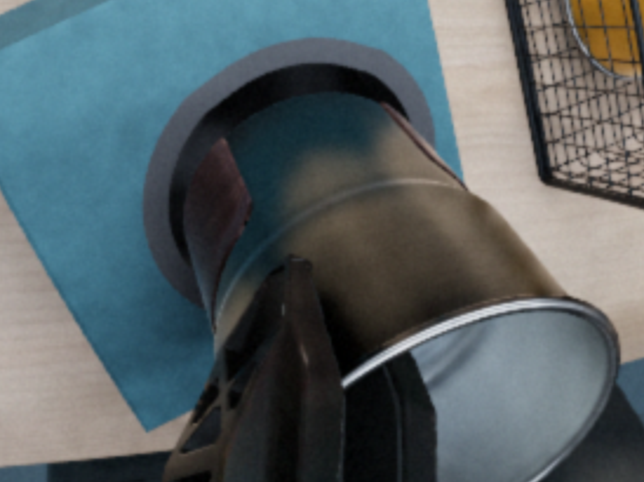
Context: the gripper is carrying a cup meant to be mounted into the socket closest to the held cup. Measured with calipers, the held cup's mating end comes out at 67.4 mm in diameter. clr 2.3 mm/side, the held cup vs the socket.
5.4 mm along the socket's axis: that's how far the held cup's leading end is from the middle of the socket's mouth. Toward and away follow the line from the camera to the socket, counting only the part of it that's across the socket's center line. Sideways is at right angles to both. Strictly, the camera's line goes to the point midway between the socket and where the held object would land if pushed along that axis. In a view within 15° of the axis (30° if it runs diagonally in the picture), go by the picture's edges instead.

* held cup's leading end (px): [305, 197]
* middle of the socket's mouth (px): [299, 189]
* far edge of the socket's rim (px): [366, 261]
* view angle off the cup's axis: 42°
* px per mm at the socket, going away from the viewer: 3.0
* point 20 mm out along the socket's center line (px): [332, 224]
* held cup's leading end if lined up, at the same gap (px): [307, 198]
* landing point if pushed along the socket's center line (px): [297, 188]
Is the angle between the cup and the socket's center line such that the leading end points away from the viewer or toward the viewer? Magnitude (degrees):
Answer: toward, 4°
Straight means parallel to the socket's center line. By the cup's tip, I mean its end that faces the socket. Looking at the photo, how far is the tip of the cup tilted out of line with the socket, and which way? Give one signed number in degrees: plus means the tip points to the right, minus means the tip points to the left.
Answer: 9°
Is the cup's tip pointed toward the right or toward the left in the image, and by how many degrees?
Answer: Toward the right, 9°
